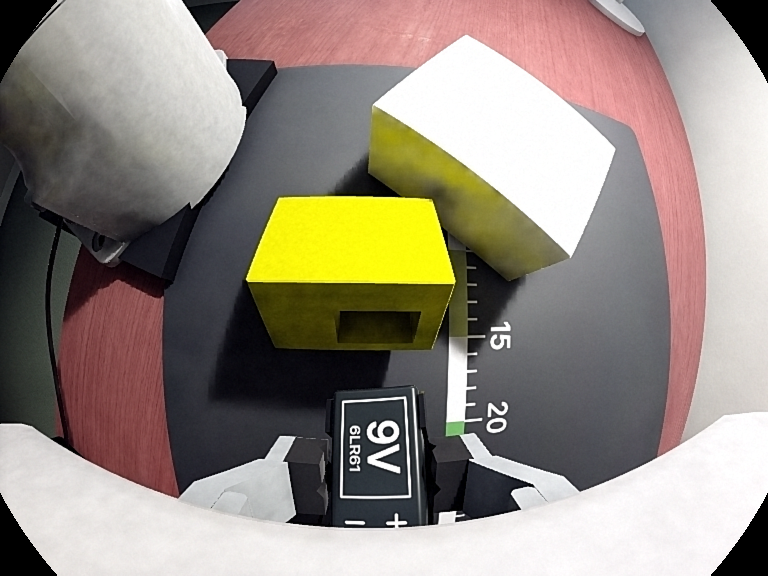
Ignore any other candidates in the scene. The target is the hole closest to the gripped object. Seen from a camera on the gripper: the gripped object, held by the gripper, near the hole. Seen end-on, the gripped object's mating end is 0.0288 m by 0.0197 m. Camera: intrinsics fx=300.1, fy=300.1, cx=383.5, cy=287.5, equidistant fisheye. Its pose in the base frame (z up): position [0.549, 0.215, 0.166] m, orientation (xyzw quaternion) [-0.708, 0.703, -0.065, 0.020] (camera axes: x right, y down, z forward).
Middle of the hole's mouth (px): (376, 328)
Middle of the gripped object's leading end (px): (379, 393)
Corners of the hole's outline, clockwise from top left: (333, 310), (421, 311), (413, 343), (337, 343)
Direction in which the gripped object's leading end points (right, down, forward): [-0.02, -0.78, 0.63]
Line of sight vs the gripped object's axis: 71°
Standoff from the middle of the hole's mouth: 26.0 mm
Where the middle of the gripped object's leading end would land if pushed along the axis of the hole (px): (377, 328)
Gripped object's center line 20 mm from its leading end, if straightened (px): (381, 453)
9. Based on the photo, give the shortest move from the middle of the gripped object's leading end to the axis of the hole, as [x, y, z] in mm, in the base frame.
[-0.1, 0.5, -0.1]
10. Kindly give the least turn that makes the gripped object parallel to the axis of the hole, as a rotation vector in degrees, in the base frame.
[0, 3, 0]
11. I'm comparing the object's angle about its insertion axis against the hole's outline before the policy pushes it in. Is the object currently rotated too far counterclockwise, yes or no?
Yes.
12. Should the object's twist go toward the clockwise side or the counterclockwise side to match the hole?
clockwise
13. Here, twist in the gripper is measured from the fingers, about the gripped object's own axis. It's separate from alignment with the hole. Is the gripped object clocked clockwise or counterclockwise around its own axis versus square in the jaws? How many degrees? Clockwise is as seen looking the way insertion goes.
11° counterclockwise
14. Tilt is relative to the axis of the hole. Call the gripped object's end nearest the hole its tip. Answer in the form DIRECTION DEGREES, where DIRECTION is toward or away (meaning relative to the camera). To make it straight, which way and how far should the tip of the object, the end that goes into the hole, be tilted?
away 3
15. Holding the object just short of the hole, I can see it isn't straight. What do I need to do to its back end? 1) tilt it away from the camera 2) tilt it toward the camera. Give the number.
2
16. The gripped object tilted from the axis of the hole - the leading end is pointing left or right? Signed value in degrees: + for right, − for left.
1
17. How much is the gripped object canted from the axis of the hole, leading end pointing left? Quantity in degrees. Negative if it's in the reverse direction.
-1
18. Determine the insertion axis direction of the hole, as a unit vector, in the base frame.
[0.82, 0.00, -0.57]
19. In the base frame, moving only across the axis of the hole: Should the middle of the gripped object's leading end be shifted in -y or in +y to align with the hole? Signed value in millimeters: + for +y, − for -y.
0.5
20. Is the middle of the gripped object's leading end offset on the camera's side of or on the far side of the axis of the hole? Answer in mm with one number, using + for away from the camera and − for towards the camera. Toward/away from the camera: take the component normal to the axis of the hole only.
-0.1
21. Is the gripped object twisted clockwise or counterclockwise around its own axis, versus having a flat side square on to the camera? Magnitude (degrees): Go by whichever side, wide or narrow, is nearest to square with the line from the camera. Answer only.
11° counterclockwise
